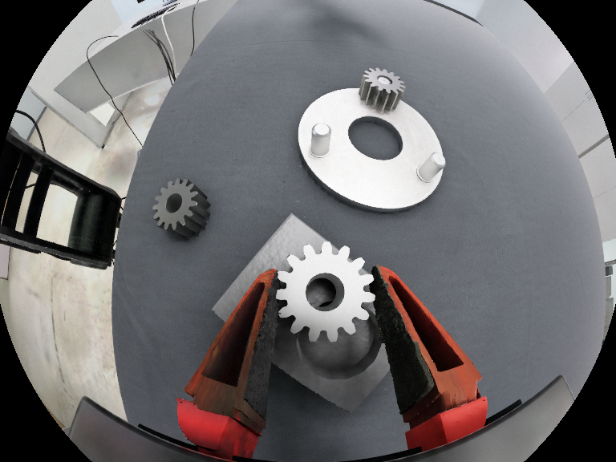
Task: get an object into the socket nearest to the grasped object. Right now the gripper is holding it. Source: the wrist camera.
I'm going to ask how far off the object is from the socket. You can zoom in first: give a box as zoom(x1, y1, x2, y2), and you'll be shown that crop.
zoom(170, 120, 500, 450)
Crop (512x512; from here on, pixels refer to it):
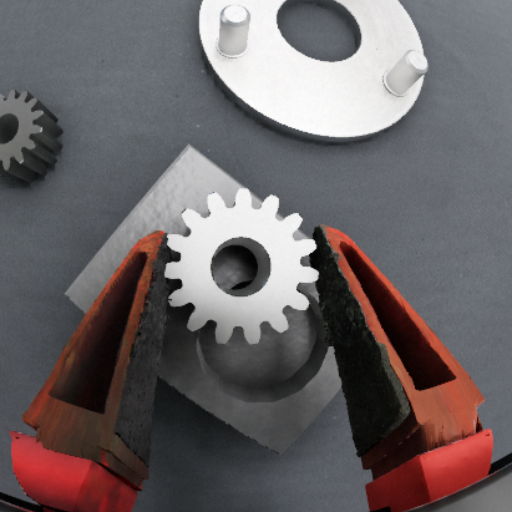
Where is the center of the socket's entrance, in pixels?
(264, 343)
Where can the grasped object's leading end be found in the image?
(235, 267)
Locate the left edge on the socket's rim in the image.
(196, 344)
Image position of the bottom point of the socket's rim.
(263, 403)
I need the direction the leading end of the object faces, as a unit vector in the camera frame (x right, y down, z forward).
[0.00, 0.28, 0.96]
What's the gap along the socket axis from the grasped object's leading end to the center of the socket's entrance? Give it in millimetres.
1.8 mm
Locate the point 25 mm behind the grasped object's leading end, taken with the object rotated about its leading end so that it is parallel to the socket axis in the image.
(241, 270)
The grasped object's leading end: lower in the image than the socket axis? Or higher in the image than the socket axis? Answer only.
higher
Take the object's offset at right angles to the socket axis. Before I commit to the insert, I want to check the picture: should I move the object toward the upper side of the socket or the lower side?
Move it toward the lower side in the picture.
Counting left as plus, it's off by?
10.2 mm
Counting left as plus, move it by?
-10.2 mm
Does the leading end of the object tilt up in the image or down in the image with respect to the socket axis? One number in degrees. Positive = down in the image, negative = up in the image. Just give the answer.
2
